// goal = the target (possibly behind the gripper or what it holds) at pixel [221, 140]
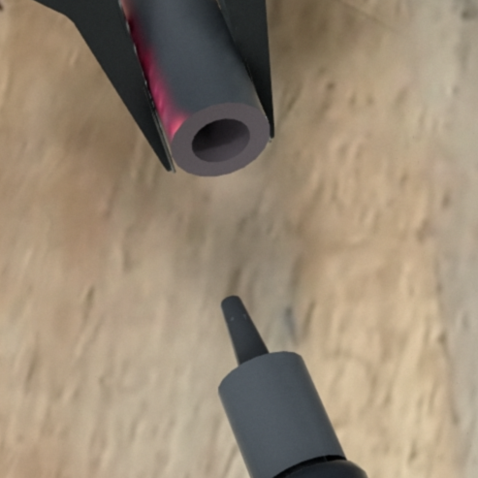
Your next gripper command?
Tilt the held marker's back end 2° left and 4° closer to the camera, pivoting on its leading end. Move the held marker 6.6 mm right and 2.6 mm farther from the camera. Then guide it straight in.

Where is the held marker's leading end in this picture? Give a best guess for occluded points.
(229,300)

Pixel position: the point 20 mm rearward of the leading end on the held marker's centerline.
(282,428)

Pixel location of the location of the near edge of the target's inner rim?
(214,120)

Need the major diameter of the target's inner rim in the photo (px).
60 px

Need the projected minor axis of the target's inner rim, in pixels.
41 px

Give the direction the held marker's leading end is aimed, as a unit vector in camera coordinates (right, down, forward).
[-0.39, -0.79, 0.47]

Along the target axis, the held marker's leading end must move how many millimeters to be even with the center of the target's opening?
29.7 mm

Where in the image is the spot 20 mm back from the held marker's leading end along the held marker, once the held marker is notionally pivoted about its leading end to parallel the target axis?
(274,426)
